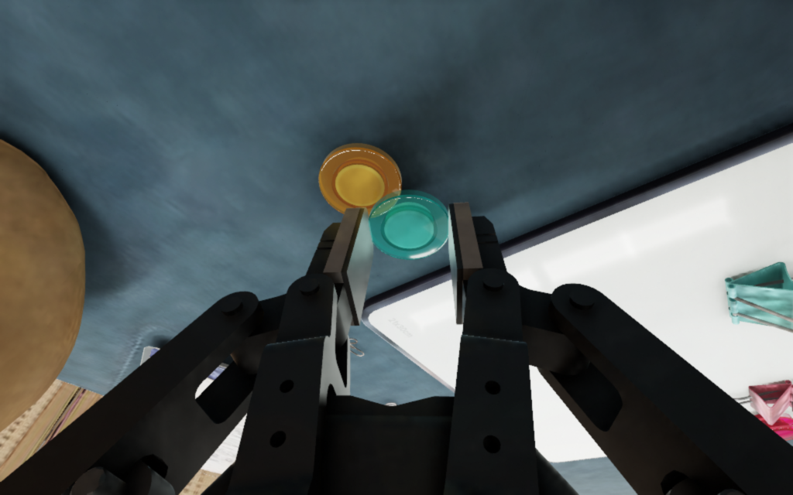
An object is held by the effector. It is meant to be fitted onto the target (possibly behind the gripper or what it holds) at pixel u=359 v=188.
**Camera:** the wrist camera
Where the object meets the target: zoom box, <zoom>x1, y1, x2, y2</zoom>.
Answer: <zoom>240, 40, 550, 350</zoom>
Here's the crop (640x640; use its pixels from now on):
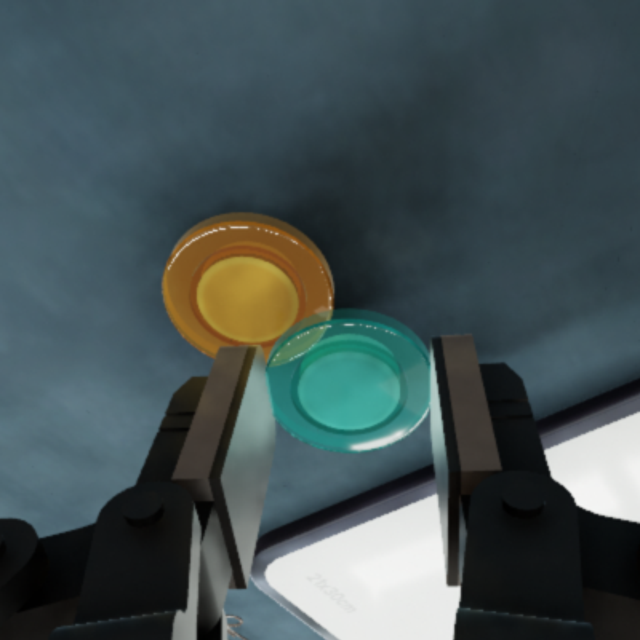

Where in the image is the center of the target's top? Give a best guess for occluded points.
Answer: (247, 305)

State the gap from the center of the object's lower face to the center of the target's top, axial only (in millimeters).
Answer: 4.0 mm

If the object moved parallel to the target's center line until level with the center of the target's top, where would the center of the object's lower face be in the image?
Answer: (349, 360)

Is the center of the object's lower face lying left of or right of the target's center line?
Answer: right

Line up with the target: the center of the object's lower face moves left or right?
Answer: left

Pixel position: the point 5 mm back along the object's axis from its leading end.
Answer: (348, 391)

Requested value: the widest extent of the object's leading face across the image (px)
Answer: 166 px

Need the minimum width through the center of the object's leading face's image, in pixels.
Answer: 130 px

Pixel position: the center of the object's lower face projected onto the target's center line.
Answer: (244, 318)

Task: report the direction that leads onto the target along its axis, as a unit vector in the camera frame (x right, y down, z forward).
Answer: [0.05, -0.70, 0.72]

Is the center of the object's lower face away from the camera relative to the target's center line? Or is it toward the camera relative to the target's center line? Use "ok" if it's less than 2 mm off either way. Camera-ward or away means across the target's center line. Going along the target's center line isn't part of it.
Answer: away

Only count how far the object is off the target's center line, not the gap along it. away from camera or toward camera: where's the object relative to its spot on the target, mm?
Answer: away from camera, 9.4 mm

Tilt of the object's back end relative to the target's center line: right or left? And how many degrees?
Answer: left, 0.1°

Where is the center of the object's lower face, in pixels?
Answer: (349, 373)

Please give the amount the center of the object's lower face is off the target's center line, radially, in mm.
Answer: 21.7 mm

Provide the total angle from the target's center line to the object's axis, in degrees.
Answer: 1.1°
